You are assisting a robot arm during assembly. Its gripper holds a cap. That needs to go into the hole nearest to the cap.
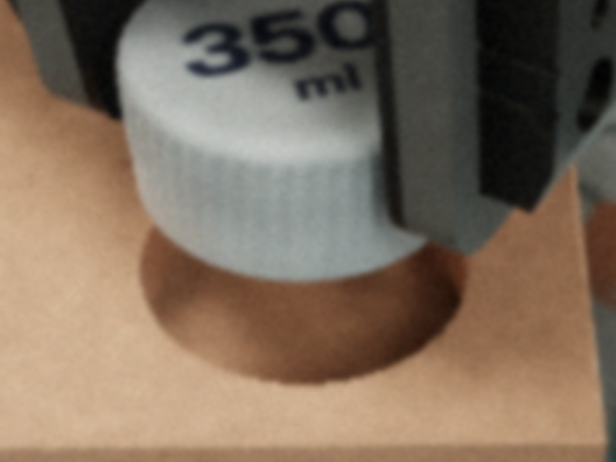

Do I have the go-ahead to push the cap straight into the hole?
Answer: Yes. It's lined up and straight, so guide it straight in.
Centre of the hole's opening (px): [308, 262]
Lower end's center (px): [304, 171]
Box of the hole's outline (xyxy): [139, 155, 467, 384]
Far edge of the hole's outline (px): [301, 155]
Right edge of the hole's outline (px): [467, 257]
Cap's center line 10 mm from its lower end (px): [298, 86]
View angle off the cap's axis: 49°
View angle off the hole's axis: 44°
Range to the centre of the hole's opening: 15.2 cm
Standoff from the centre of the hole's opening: 12.9 mm
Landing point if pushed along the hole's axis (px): [310, 265]
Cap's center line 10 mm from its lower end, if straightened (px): [299, 88]
